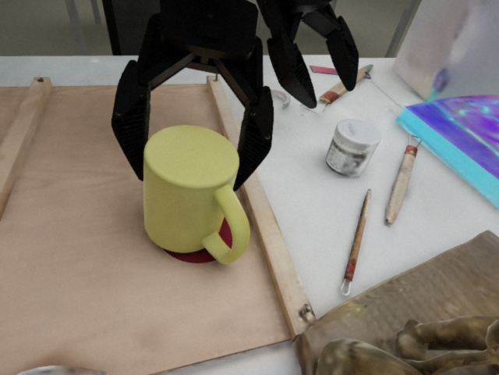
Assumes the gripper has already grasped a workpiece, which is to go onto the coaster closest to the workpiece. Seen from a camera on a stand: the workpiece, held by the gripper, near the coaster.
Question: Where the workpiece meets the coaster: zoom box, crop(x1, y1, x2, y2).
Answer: crop(50, 110, 270, 330)
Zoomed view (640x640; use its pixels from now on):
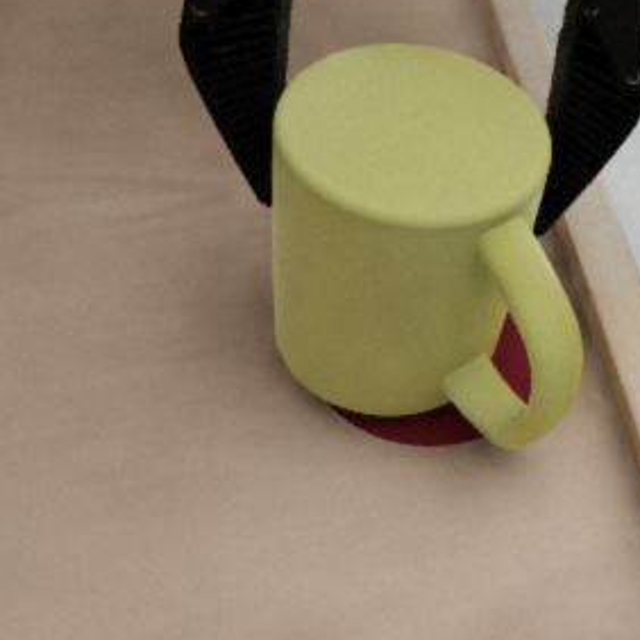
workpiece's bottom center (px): (389, 322)
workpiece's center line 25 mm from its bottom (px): (395, 277)
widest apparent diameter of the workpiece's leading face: 221 px
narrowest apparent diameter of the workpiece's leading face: 174 px
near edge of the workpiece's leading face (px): (390, 416)
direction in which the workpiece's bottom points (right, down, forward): [-0.23, 0.68, 0.69]
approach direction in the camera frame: [-0.11, 0.71, 0.70]
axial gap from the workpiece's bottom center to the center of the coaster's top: 7.4 mm
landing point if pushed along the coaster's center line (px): (390, 335)
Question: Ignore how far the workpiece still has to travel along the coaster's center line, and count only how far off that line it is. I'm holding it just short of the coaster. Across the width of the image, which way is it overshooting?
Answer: To the left.
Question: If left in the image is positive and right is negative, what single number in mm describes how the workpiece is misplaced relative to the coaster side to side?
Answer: +16.8 mm
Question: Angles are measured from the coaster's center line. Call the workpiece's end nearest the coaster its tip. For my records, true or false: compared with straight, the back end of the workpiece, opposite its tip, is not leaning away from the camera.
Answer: True
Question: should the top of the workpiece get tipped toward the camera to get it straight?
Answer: no
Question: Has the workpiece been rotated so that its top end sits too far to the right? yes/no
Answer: yes
